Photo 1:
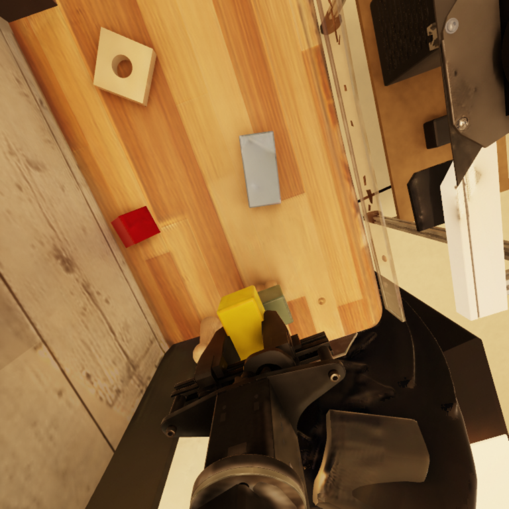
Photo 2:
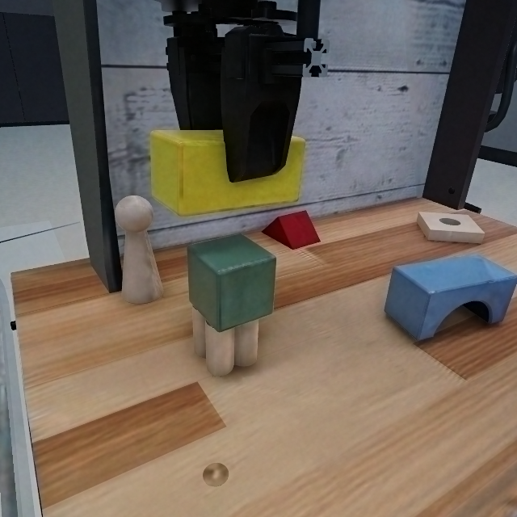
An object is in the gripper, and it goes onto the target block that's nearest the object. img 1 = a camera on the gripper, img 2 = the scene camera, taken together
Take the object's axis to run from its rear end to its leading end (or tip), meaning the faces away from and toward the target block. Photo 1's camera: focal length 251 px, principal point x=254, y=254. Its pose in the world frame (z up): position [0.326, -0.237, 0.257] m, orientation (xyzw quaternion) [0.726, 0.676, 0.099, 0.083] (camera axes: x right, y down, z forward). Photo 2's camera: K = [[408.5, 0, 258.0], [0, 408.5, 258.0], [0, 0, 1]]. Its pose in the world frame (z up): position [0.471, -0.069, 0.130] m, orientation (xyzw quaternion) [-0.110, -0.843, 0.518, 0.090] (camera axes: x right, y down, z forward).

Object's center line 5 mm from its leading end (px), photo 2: x=228, y=189
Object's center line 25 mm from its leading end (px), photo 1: x=251, y=338
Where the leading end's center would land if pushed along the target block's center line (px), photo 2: x=227, y=231
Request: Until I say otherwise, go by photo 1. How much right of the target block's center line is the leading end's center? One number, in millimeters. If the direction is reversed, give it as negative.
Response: -19.5
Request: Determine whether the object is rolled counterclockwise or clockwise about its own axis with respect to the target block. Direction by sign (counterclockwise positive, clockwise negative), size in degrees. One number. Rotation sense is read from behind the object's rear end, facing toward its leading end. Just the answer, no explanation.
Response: 1.4
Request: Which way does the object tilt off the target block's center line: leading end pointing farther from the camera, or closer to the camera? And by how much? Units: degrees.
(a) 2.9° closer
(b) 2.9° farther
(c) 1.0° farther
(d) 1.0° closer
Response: b
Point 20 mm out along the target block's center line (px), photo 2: x=231, y=204
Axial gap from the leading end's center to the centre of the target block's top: 14.9 mm
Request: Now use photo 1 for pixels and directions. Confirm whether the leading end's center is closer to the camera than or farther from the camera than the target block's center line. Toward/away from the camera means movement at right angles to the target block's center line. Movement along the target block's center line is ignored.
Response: Closer
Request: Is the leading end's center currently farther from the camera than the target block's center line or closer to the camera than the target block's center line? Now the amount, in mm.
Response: Closer, 4.0 mm
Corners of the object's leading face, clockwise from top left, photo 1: x=220, y=296, x=253, y=283, x=281, y=347, x=249, y=358
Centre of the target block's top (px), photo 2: x=230, y=249
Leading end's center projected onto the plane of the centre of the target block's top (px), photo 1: x=251, y=313
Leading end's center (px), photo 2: x=227, y=200
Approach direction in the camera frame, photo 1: [-0.03, -0.25, 0.97]
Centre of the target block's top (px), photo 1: x=273, y=315
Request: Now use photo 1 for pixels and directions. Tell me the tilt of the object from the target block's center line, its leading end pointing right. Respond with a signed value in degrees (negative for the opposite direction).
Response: 1.5
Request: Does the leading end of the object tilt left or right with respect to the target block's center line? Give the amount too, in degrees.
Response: Right, 1.5°
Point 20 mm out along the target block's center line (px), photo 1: x=276, y=327
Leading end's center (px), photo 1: x=251, y=322
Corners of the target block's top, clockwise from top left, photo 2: x=184, y=243, x=241, y=231, x=278, y=256, x=217, y=272
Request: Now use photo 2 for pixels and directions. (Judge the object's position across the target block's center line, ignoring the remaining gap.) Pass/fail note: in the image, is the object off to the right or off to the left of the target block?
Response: Off to the left
